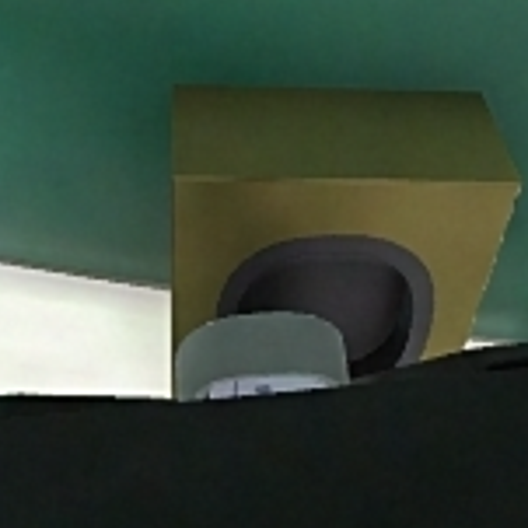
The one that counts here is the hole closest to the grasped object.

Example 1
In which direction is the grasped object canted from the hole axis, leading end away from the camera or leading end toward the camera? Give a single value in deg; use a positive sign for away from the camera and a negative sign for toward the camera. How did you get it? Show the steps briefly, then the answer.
Leading end at (258, 357)
10 mm back along its center line: (264, 418)
If it were straight, that would be at (262, 407)
The difference has a component of 13.1 px away from the camera
At about 4.42 px/mm, that's 13.1 / 4.42 = 3.0 mm
Its rear end leans asin(3.0 / 10) = 17° that way, so its leading end points toward the camera
Answer: -17

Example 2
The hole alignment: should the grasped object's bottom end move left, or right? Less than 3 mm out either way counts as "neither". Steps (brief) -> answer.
Leading end at (258, 357), hole at (322, 331)
Gap along the axis ≈ 9.7 mm
Pushed straight in, it lands at (255, 314)
Its miss has a component of 65.3 px left
Scale that way ≈ 6.2 px/mm
Offset = 65.3 / 6.2 = 10.5 mm
Answer: Right

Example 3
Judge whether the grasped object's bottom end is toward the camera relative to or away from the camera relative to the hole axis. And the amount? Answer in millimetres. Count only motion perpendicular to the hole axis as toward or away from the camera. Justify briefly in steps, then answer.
Leading end at (258, 357), hole at (322, 331)
Gap along the axis ≈ 9.7 mm
Pushed straight in, it lands at (255, 314)
Its miss has a component of 25.4 px toward the camera
Scale that way ≈ 4.41 px/mm
Offset = 25.4 / 4.41 = 5.8 mm
Answer: 5.8 mm toward
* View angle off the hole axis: 45°
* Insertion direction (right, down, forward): [-0.03, -0.72, 0.69]
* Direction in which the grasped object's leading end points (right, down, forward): [-0.06, -0.89, 0.45]
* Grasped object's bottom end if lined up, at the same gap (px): (329, 374)
